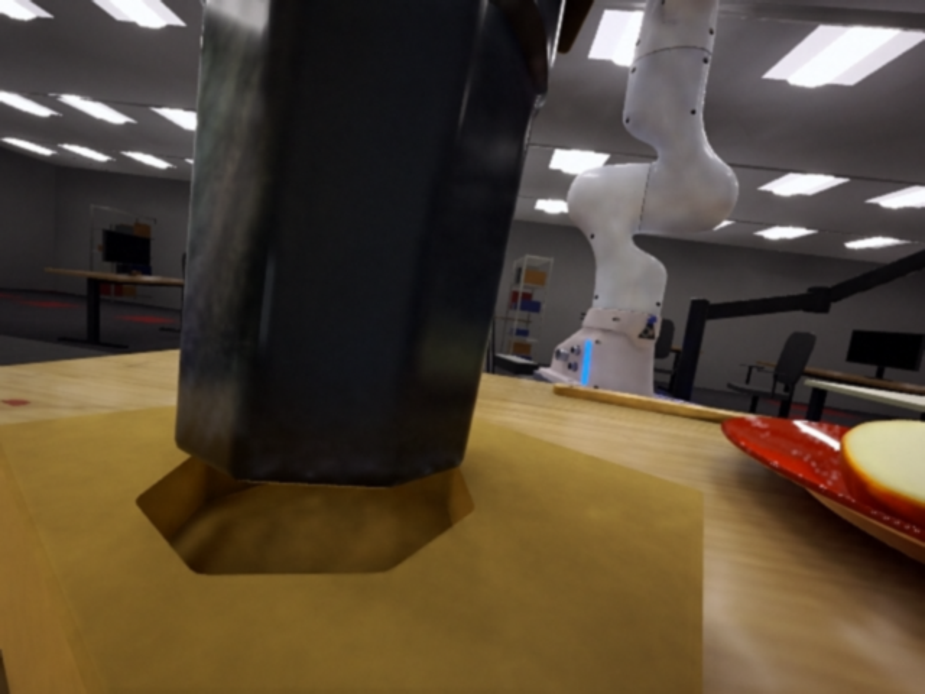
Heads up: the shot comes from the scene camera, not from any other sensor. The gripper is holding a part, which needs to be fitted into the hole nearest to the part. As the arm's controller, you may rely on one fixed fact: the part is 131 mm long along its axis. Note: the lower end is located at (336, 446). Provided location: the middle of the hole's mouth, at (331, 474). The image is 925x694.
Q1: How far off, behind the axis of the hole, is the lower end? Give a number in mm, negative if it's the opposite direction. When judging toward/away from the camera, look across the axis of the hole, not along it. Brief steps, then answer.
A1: Lower end at (336, 446), hole at (331, 474)
Gap along the axis ≈ 4.3 mm
Pushed straight in, it lands at (334, 465)
Its miss has a component of 8.7 px away from the viewer
Scale that way ≈ 2.18 px/mm
Offset = 8.7 / 2.18 = 4.0 mm
Answer: 4.0

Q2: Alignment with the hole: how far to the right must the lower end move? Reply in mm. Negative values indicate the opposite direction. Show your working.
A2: Lower end at (336, 446), hole at (331, 474)
Gap along the axis ≈ 4.3 mm
Pushed straight in, it lands at (334, 465)
Its miss has a component of 2.5 px to the right
Scale that way ≈ 5.1 px/mm
Offset = 2.5 / 5.1 = 0.5 mm
Answer: -0.5

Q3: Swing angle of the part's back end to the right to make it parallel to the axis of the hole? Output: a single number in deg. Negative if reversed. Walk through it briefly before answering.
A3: Lower end at (336, 446)
50 mm back along its center line: (369, 216)
If it were straight, that would be at (362, 204)
The difference has a component of 8.6 px to the right
At about 5.04 px/mm, that's 8.6 / 5.04 = 1.7 mm
Its back end leans asin(1.7 / 50) = 2° that way, so its lower end points to the left
Answer: -2

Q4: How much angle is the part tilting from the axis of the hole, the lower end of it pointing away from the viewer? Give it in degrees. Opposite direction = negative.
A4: -8
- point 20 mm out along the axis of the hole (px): (341, 377)
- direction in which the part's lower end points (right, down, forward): [-0.13, 0.99, -0.05]
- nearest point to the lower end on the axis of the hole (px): (333, 453)
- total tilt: 8 deg
